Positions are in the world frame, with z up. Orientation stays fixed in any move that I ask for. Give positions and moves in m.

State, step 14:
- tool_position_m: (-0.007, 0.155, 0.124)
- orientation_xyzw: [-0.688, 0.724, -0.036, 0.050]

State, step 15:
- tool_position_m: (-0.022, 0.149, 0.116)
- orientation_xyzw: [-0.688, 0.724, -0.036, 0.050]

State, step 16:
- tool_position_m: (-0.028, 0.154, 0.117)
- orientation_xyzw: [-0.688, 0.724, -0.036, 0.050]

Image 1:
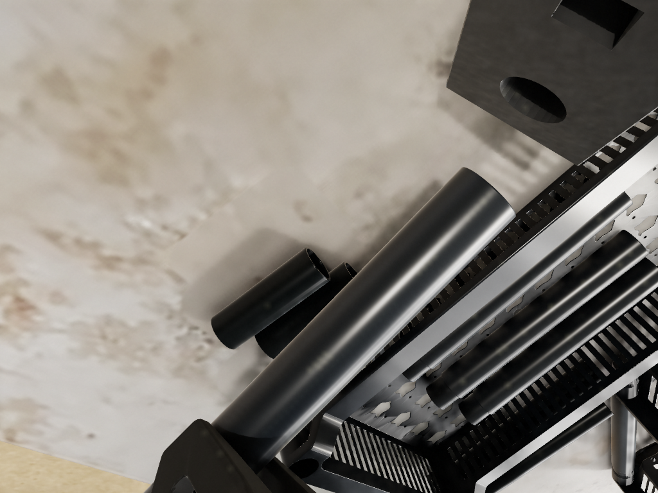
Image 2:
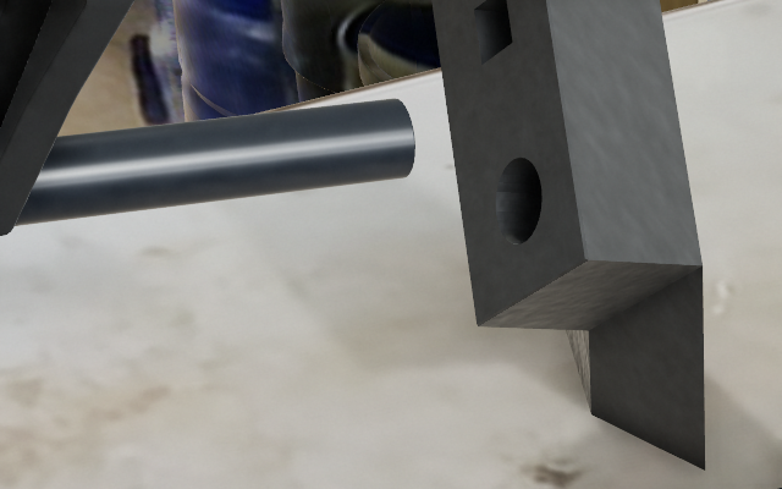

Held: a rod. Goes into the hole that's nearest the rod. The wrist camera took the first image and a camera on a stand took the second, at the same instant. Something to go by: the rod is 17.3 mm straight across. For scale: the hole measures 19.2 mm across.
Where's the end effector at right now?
(-0.028, 0.154, 0.117)
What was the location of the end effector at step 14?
(-0.007, 0.155, 0.124)
